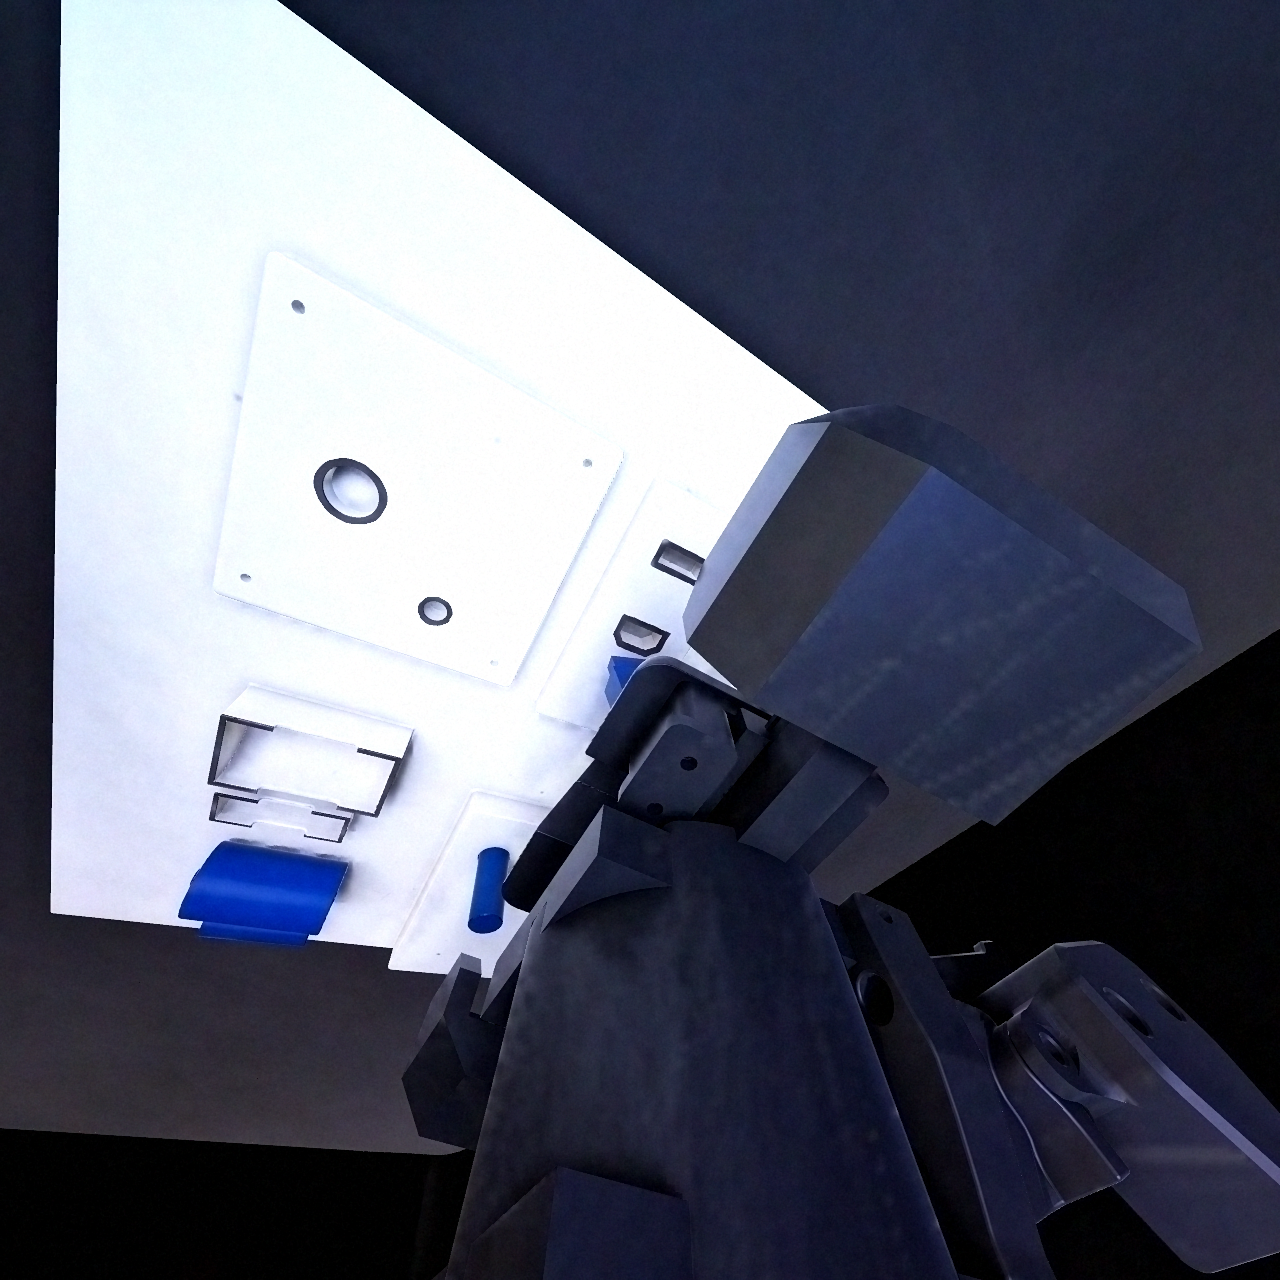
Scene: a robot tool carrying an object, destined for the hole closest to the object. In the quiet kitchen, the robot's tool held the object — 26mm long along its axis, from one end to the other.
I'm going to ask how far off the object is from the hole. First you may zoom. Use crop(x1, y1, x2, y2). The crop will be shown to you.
crop(560, 590, 690, 720)
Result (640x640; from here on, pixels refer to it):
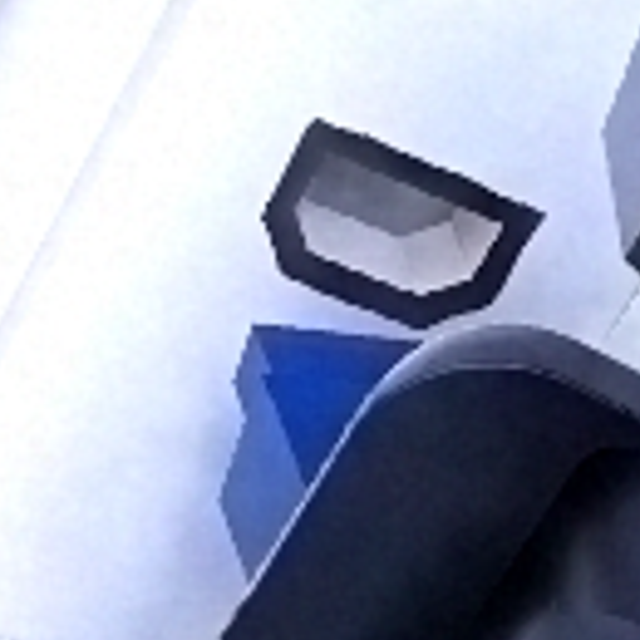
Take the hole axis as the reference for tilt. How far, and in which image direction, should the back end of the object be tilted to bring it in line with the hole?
6° to the left
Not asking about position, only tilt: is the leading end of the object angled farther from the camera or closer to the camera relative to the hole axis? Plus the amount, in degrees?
5° closer
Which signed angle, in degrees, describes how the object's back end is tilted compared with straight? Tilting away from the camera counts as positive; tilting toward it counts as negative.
+5°
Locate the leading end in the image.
[334, 373]
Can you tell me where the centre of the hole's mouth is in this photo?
[392, 235]
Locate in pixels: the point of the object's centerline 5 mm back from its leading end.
[350, 409]
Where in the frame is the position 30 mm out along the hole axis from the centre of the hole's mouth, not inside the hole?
[453, 424]
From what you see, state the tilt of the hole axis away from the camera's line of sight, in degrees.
31
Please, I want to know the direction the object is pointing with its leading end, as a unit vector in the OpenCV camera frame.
[-0.27, -0.54, 0.80]
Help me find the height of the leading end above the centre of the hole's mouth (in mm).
17.9
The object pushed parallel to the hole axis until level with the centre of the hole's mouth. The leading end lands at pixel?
[307, 264]
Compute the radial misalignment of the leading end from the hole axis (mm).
8.0
